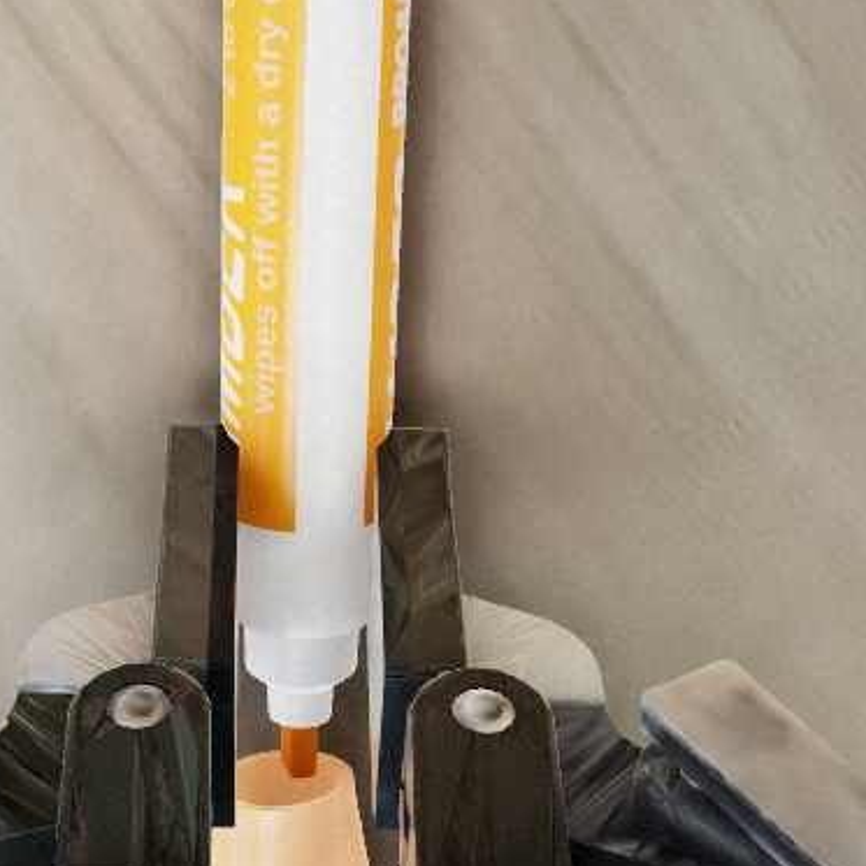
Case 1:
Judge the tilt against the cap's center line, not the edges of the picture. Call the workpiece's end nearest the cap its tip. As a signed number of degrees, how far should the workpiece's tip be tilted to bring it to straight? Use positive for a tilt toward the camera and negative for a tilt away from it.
+3°
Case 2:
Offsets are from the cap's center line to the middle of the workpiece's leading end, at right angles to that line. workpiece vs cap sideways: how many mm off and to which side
1.8 mm, right
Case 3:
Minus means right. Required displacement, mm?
1.8 mm
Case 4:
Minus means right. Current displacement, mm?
-1.8 mm
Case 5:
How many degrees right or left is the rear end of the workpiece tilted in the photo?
5° right.
